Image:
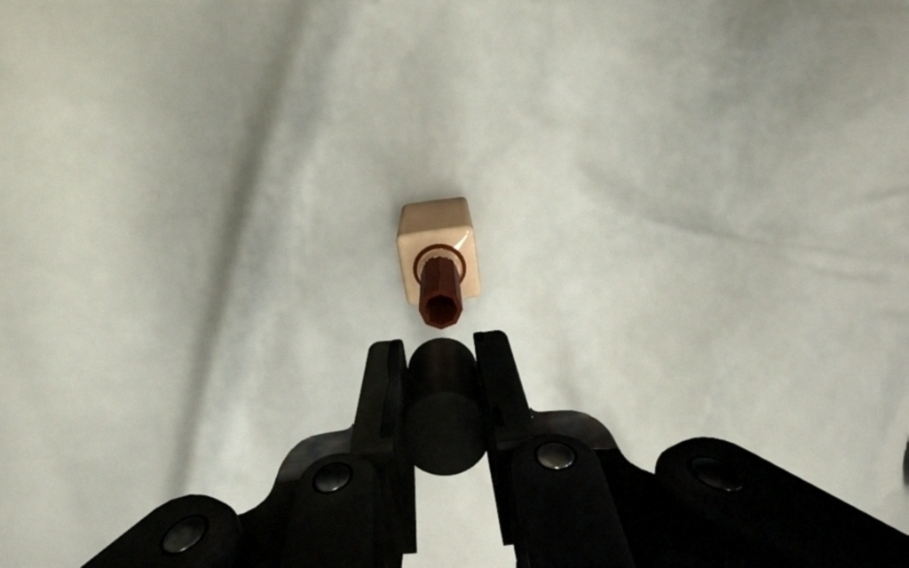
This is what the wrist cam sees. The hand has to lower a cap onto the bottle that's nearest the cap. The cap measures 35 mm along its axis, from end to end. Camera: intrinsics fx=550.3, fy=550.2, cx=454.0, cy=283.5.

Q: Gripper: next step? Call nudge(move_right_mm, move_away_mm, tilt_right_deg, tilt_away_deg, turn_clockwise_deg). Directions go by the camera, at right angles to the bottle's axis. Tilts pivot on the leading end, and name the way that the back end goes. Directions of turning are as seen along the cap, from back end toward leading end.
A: nudge(0.0, -2.4, 0, 13, 0)

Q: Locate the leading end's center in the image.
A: (442, 370)

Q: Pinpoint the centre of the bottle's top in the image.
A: (440, 309)

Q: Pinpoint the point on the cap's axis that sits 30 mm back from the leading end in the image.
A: (444, 423)

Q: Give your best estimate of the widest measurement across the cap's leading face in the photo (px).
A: 69 px

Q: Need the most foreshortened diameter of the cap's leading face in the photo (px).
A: 66 px

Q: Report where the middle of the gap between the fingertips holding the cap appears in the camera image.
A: (441, 373)

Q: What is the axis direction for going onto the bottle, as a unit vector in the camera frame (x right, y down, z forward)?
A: [-0.03, -0.39, 0.92]

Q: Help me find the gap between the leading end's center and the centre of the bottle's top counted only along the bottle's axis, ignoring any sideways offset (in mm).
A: 29.1 mm

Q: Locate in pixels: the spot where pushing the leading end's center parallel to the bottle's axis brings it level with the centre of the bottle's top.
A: (441, 317)

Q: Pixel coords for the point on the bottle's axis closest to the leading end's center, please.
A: (442, 362)
